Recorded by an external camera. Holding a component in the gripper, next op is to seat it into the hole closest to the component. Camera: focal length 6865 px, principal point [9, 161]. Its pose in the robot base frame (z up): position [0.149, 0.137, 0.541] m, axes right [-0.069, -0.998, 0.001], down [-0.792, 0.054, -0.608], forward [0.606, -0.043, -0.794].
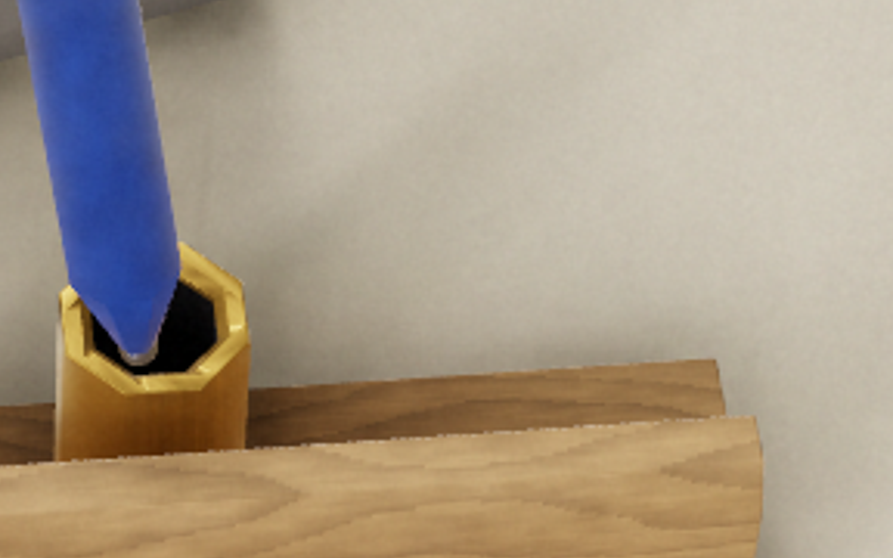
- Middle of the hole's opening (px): [154, 317]
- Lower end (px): [140, 357]
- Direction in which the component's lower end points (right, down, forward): [0.12, 0.61, 0.78]
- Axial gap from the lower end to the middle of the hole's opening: 3.0 mm
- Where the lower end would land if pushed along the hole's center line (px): [140, 377]
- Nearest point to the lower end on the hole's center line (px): [155, 298]
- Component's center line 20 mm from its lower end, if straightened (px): [144, 224]
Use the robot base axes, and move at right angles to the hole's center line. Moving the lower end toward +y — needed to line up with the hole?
No
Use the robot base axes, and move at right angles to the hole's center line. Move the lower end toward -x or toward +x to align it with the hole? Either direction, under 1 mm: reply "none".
+x
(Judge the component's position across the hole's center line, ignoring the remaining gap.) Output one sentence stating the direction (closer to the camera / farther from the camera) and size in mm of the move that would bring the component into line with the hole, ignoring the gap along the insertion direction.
Move it 6.7 mm farther from the camera.
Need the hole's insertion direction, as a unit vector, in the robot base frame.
[0.00, 0.00, -1.00]
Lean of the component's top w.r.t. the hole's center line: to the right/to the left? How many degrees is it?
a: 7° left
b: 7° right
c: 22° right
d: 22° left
a
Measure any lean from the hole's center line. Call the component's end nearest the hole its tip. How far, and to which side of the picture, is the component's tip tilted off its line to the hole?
7° to the right
